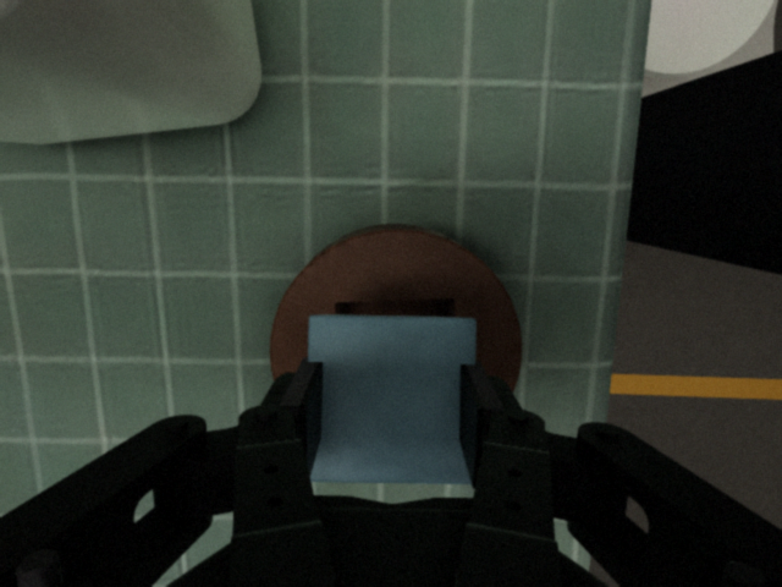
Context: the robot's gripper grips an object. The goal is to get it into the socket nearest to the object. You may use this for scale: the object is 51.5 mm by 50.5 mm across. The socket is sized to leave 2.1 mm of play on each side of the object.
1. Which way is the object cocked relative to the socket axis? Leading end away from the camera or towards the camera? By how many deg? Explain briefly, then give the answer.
If it were straight, the object would be seen about 22° from end-on
It's seen about 7° from end-on
Its rear end leans 22 - 7 = 15° towards the camera, so its leading end points away from the camera
Answer: 15° away
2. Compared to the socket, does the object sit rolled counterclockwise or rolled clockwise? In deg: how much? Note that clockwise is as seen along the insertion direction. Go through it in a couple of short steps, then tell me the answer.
Across its leading end, its midline runs from x=326, y=376 to x=452, y=378
Matched to the socket, that would run from x=326, y=379 to x=452, y=375
So it's rolled about 3° clockwise
Answer: 3° clockwise
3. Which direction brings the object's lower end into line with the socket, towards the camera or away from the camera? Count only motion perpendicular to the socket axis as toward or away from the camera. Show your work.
Leading end at x=389, y=377, socket at x=396, y=356
Gap along the axis ≈ 32.7 mm
Pushed straight in, it lands at x=388, y=351
Its miss has a component of 5.8 px towards the camera
Scale that way ≈ 2.01 px/mm
Offset = 5.8 / 2.01 = 2.9 mm
Answer: Away
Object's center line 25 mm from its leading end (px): x=390, y=386
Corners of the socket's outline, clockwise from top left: x=334, y=302, x=455, y=298, x=455, y=407, x=340, y=412
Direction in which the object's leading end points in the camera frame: [-0.01, 0.04, 1.00]
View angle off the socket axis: 20°
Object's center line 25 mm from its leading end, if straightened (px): x=391, y=404
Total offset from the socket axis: 4.6 mm
